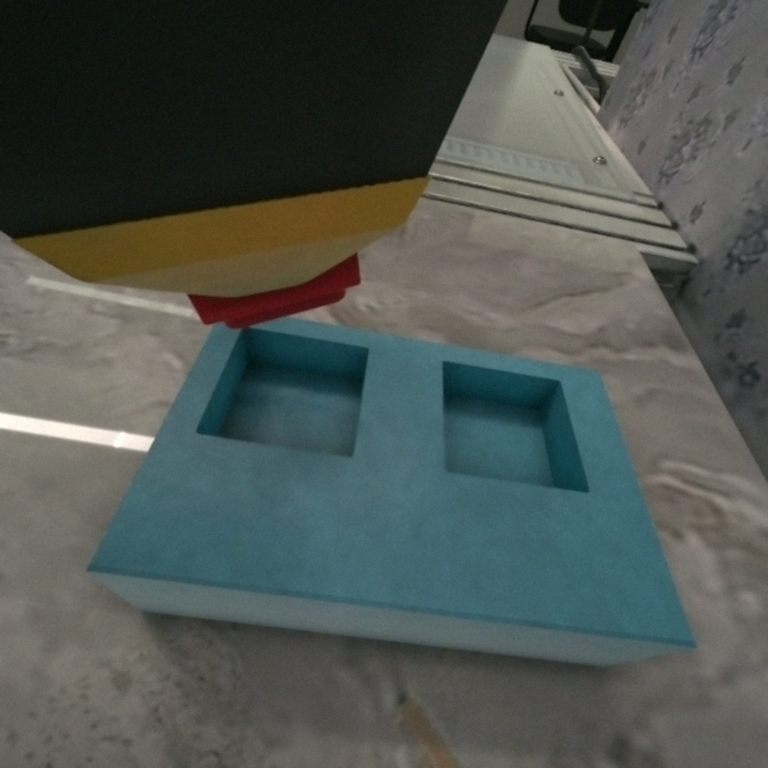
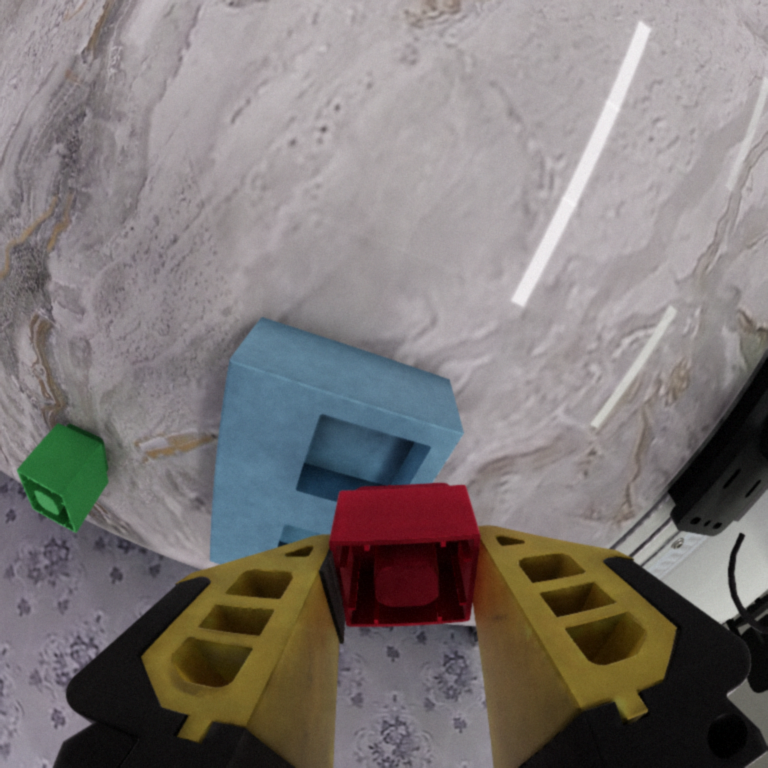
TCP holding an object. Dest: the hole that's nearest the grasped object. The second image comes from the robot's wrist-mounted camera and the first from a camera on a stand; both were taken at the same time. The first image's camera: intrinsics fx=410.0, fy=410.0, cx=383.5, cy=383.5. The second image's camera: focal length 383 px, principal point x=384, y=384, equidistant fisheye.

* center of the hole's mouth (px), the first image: x=292, y=385
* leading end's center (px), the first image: x=277, y=278
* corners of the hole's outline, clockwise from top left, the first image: x=242, y=326, x=369, y=347, x=353, y=457, x=194, y=433
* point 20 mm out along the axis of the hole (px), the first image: x=291, y=326
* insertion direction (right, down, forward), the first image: [-0.16, 0.63, 0.76]
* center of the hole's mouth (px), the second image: x=359, y=470
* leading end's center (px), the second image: x=404, y=522
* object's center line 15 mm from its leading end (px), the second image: x=405, y=560
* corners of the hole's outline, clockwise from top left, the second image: x=320, y=413, x=432, y=446, x=390, y=515, x=295, y=490
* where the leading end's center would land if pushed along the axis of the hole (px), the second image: x=401, y=468
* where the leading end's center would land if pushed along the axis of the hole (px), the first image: x=281, y=346
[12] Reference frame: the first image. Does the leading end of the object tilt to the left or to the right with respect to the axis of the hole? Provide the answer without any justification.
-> right
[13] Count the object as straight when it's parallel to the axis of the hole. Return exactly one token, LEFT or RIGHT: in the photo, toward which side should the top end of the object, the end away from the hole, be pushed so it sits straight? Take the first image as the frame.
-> RIGHT
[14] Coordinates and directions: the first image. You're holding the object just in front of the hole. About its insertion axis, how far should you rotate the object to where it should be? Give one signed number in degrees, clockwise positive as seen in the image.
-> +24°
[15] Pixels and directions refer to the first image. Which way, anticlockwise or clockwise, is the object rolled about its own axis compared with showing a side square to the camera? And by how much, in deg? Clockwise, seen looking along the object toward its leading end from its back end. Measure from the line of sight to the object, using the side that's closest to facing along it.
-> 0°
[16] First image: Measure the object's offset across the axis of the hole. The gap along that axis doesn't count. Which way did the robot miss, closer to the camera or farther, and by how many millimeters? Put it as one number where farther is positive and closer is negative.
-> +13.6 mm
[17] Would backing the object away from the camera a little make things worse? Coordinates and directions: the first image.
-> Yes
